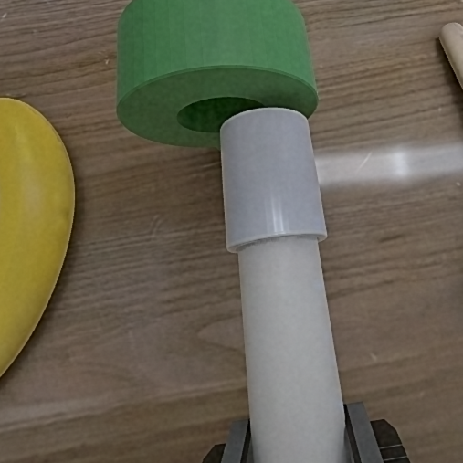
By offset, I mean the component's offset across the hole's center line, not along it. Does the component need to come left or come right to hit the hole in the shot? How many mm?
Left, 15.2 mm

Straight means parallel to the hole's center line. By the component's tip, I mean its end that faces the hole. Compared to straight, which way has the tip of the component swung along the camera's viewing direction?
Away from the camera
